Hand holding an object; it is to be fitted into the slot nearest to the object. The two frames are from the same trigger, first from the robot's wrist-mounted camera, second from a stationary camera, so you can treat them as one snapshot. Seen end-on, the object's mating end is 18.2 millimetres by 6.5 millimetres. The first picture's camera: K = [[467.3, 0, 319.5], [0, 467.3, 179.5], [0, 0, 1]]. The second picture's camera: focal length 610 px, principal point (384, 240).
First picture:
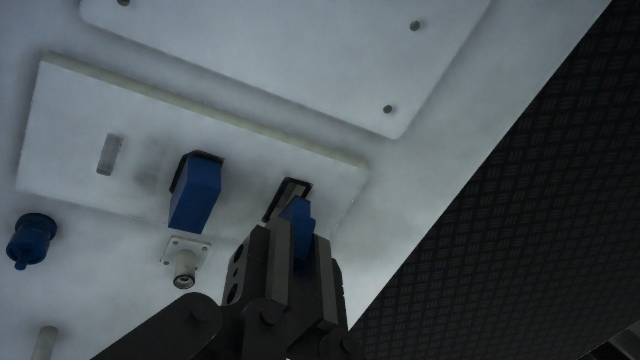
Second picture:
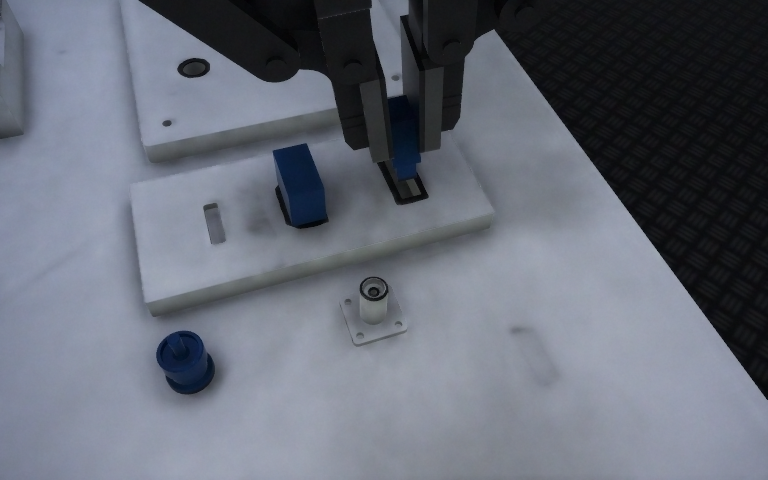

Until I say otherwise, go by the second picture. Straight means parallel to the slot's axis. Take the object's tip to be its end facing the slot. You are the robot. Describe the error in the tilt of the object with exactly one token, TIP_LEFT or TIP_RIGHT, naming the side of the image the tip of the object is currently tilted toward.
TIP_RIGHT

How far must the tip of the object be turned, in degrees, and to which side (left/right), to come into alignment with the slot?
5 degrees, left

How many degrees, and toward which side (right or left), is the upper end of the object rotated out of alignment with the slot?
5° to the left

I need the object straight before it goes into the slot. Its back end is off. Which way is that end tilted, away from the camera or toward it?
Toward the camera.

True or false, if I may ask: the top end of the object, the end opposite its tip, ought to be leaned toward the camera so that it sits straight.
False

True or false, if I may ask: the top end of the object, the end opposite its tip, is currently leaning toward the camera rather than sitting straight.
True

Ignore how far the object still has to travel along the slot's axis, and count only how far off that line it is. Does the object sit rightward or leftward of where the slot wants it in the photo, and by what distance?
Leftward, 1.1 mm

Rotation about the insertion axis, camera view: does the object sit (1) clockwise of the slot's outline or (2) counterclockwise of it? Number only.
1

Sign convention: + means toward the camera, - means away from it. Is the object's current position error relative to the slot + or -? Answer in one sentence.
The error is -.

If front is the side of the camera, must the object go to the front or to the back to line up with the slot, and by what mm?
To the front, 1.0 mm.
